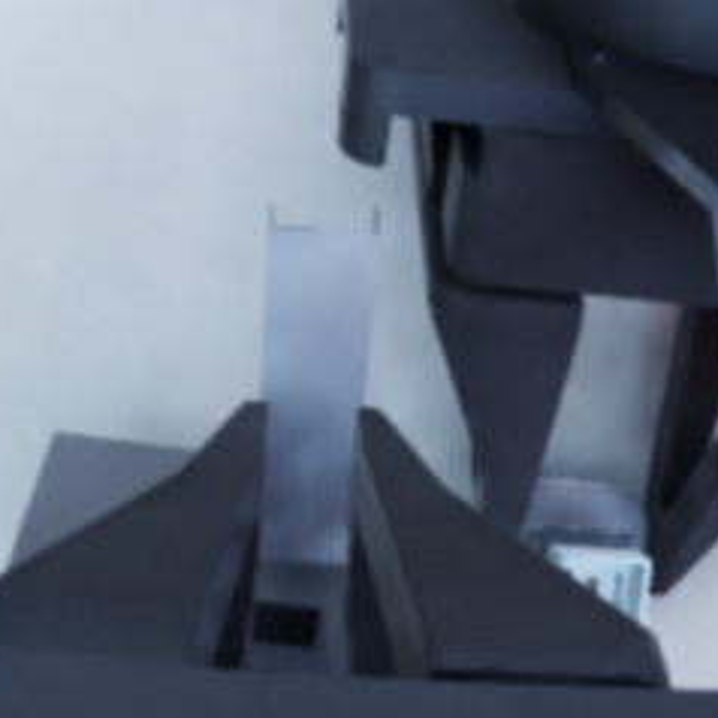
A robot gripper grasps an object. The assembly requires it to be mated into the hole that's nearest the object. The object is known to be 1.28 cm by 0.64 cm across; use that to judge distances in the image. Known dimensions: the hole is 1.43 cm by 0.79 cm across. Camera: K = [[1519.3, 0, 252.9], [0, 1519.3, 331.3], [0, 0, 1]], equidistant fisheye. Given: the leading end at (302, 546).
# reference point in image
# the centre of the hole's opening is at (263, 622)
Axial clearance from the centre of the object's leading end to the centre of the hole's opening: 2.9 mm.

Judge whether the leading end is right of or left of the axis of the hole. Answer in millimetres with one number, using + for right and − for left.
3.6

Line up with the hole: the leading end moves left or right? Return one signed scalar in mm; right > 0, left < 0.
-3.6

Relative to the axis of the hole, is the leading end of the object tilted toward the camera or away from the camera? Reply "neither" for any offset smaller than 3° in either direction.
Away

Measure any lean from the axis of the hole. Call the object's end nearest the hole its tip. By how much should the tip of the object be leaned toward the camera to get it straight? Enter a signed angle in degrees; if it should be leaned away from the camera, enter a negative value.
4.8°

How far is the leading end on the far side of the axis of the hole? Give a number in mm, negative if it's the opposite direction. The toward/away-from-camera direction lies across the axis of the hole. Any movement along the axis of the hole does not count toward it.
13.5

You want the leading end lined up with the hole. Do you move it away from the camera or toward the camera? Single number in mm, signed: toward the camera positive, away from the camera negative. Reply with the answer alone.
13.5
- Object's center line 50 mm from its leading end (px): (323, 224)
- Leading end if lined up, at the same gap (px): (266, 605)

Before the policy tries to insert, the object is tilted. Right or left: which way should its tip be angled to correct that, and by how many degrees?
Left, 3.4 degrees

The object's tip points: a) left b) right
b
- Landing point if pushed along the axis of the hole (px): (299, 562)
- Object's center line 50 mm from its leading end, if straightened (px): (350, 211)
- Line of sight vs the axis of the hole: 49.7°
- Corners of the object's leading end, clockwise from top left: (256, 527), (349, 533), (349, 564), (253, 559)
